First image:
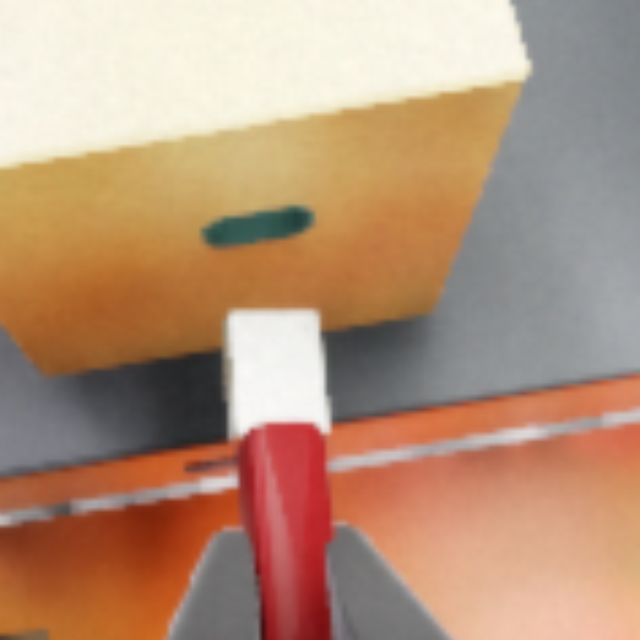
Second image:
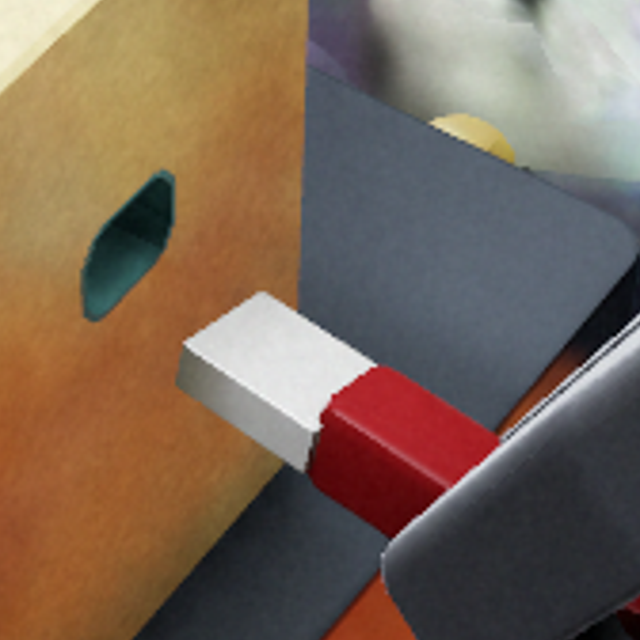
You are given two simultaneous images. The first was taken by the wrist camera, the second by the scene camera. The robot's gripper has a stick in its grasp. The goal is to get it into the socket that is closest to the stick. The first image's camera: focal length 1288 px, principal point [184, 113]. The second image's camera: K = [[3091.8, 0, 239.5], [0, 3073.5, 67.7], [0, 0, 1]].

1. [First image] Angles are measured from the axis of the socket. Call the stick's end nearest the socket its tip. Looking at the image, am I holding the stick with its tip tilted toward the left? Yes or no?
No
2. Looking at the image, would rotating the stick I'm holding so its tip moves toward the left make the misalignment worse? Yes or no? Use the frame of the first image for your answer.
No
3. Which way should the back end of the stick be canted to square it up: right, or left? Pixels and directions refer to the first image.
It should be canted right.
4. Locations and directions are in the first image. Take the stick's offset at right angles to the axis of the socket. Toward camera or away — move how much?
3.8 mm toward the camera.
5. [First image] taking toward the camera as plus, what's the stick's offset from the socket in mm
-3.8 mm
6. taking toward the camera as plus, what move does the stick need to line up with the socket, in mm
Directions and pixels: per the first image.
+3.8 mm
